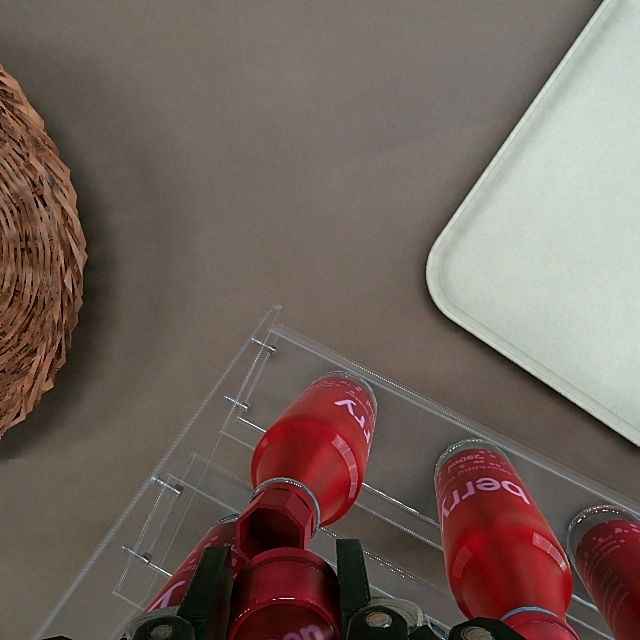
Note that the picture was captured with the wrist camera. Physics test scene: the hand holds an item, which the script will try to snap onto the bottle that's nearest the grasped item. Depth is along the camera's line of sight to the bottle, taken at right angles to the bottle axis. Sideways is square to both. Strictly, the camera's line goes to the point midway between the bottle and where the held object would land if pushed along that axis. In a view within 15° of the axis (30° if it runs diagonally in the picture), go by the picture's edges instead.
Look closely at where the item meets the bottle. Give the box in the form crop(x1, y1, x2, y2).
crop(200, 390, 450, 640)
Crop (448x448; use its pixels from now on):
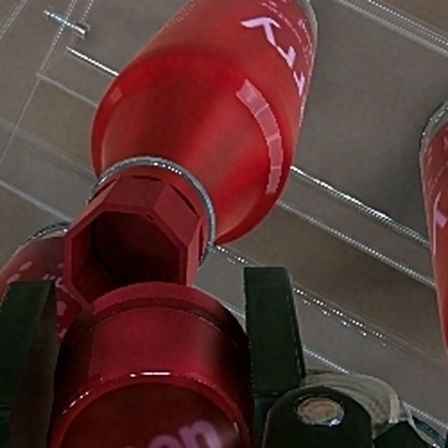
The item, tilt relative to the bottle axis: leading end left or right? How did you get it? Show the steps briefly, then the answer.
Leading end at [155, 369]
10 mm back along its center line: [153, 420]
If it were straight, that would be at [139, 410]
The difference has a component of 16.8 px right
At about 7.34 px/mm, that's 16.8 / 7.34 = 2.3 mm
Its back end leans asin(2.3 / 10) = 13° that way, so its leading end points left
So: Left
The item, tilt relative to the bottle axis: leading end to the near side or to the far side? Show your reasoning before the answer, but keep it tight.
Leading end at [155, 369]
10 mm back along its center line: [153, 420]
If it were straight, that would be at [139, 410]
The difference has a component of 3.8 px to the far side
At about 6.71 px/mm, that's 3.8 / 6.71 = 0.6 mm
Its back end leans asin(0.6 / 10) = 3° that way, so its leading end points to the near side
So: Near side
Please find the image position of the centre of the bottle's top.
[124, 266]
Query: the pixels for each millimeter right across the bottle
5.7
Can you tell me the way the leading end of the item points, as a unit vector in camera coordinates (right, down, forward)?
[-0.03, -0.21, 0.98]
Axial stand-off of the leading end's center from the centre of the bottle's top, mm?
26.5 mm
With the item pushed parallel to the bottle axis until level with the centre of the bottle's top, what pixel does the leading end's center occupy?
[188, 284]
